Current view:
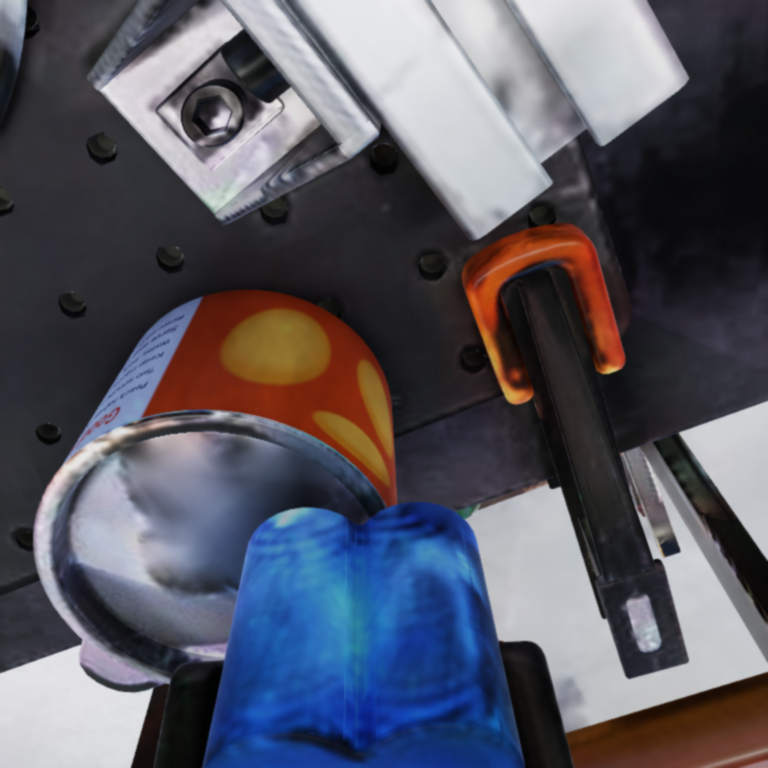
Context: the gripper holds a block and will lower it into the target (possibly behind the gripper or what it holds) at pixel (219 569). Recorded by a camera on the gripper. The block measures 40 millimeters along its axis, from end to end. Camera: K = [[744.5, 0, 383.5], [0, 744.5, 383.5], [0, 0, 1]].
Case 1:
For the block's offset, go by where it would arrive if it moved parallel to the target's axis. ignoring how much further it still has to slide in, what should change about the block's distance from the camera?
make it farther

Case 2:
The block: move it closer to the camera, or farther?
Farther

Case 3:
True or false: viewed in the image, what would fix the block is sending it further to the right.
False
